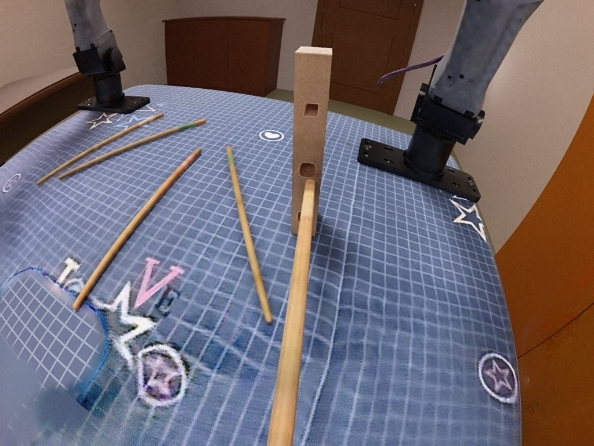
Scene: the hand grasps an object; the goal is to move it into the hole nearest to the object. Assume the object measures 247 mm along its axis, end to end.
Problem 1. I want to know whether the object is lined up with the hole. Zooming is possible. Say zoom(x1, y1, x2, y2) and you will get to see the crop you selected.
zoom(260, 130, 360, 230)
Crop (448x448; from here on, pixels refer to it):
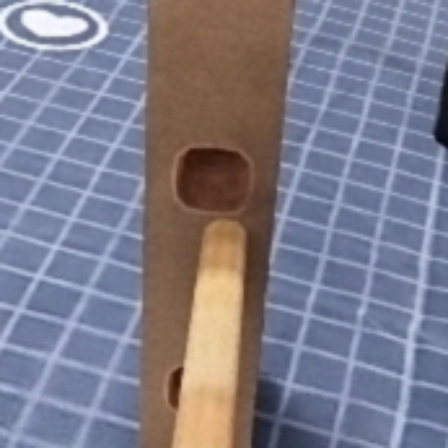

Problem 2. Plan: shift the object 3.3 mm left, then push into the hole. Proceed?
No. Tilt the object's rear end 12 deg away from the camera, pivoting on its leading end. Then make that move, and slide it straight in.
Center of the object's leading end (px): [225, 235]
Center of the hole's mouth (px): [213, 180]
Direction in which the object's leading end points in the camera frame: [0.09, -0.53, 0.84]
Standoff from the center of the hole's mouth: 16.2 mm
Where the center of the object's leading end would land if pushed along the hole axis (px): [232, 180]
